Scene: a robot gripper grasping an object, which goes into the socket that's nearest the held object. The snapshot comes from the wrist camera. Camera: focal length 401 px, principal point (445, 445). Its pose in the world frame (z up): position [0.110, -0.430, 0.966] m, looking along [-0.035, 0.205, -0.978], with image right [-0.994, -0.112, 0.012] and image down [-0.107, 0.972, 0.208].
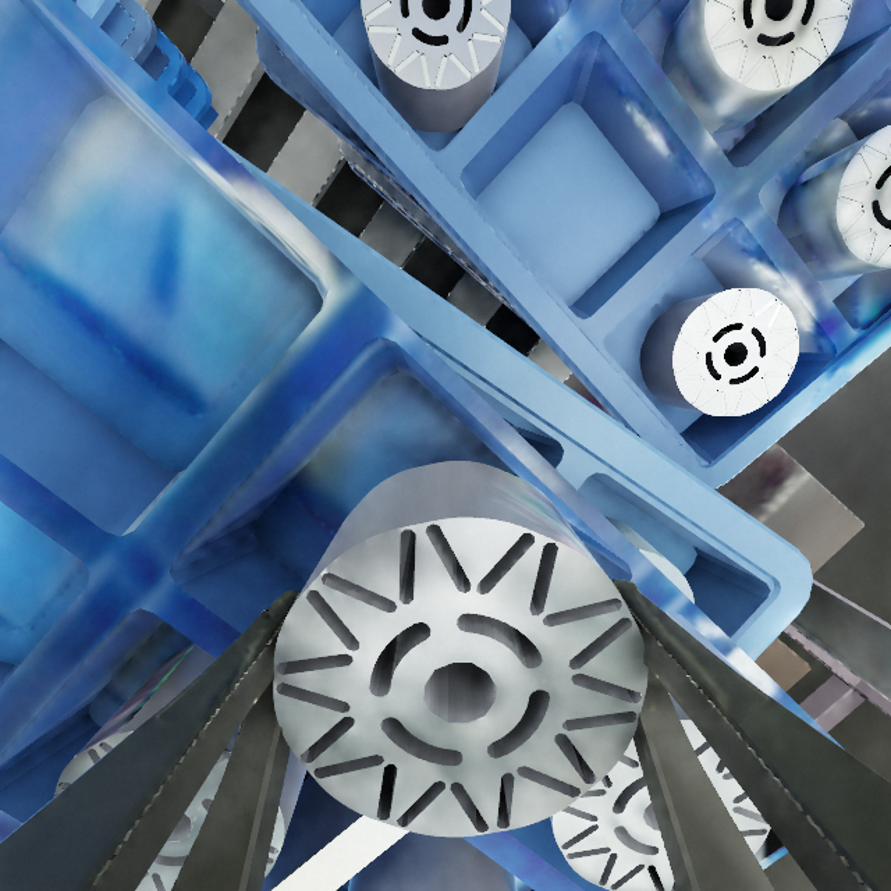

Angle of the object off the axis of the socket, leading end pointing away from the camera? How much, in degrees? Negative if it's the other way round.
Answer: 0
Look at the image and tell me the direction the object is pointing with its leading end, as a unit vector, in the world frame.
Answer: [-0.01, -0.01, -1.00]
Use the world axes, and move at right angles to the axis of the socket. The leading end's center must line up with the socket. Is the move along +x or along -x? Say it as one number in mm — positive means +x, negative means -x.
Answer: 15.6
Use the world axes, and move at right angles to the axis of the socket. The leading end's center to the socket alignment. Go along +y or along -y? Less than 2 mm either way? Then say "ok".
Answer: ok
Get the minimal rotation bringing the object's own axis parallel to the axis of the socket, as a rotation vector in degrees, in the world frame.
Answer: [0, 0, 0]
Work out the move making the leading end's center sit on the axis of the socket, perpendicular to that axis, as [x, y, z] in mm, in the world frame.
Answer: [15.6, 1.6, 0.0]
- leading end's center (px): (454, 582)
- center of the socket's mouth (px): (403, 574)
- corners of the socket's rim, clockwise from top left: (379, 324), (641, 576), (421, 769), (160, 573)
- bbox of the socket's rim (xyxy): [160, 324, 641, 769]
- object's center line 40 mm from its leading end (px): (459, 690)
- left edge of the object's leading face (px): (328, 575)
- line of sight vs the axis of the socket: 30 degrees
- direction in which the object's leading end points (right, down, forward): [-0.01, -0.21, 0.98]
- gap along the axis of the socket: 3.9 mm
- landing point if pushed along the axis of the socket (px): (454, 575)
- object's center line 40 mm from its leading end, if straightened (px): (461, 689)
